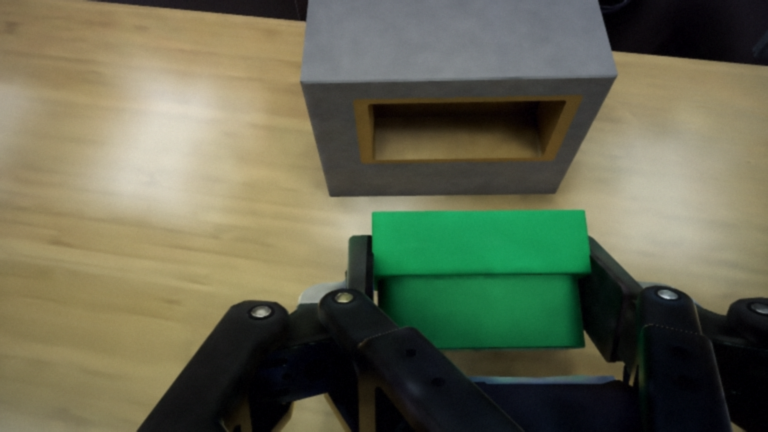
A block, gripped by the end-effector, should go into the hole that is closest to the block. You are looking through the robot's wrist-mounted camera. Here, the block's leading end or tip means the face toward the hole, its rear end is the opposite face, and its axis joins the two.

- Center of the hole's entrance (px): (461, 132)
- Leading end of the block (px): (469, 224)
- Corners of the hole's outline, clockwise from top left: (367, 104), (566, 100), (542, 157), (373, 160)
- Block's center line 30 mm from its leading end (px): (475, 319)
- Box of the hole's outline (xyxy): [367, 100, 566, 160]
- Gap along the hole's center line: 36.4 mm
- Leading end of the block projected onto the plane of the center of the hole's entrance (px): (462, 132)
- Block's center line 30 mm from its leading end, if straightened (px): (477, 315)
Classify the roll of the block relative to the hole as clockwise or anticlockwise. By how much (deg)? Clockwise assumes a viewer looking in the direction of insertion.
Clockwise, 3 degrees
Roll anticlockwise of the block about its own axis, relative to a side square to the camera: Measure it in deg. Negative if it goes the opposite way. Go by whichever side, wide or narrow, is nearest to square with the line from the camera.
-11
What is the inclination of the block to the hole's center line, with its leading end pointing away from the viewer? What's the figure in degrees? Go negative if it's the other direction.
-11
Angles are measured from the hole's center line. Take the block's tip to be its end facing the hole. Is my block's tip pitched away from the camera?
No.
